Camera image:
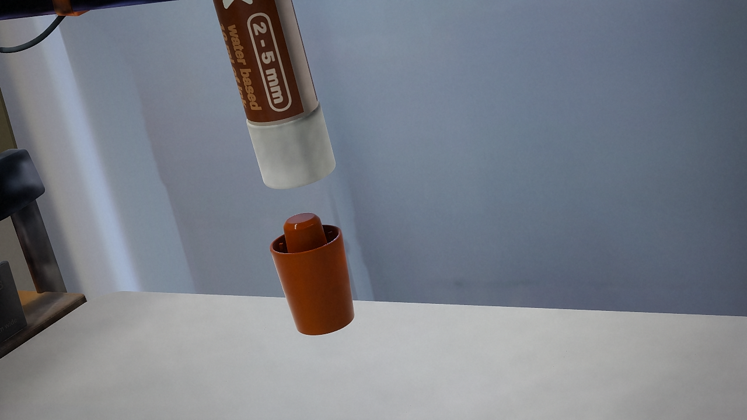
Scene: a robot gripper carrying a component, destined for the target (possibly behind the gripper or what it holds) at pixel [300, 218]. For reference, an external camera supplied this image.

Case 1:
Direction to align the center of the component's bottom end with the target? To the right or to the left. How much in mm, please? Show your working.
Lower end at (299, 173), target at (300, 218)
Gap along the axis ≈ 10.2 mm
Pushed straight on, it lands at (309, 212)
Its miss has a component of 10.0 px to the right
Scale that way ≈ 4.12 px/mm
Offset = 10.0 / 4.12 = 2.4 mm
Final answer: left, 2.4 mm
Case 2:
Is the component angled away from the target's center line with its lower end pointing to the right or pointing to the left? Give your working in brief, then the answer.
Lower end at (299, 173)
30 mm back along its center line: (267, 55)
If it were straight, that would be at (270, 52)
The difference has a component of 3.5 px to the left
At about 4.34 px/mm, that's 3.5 / 4.34 = 0.8 mm
Its top leans asin(0.8 / 30) = 2° that way, so its lower end points to the right
Final answer: right
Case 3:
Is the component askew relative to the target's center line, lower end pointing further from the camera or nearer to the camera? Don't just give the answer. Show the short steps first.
If it were straight, the component would be seen about 74° from end-on
It's seen about 69° from end-on
Its top leans 74 - 69 = 5° nearer to the camera, so its lower end points further from the camera
Final answer: further
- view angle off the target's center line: 71°
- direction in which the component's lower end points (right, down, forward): [0.22, 0.89, 0.41]
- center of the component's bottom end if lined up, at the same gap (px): (290, 178)
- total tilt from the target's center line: 5°
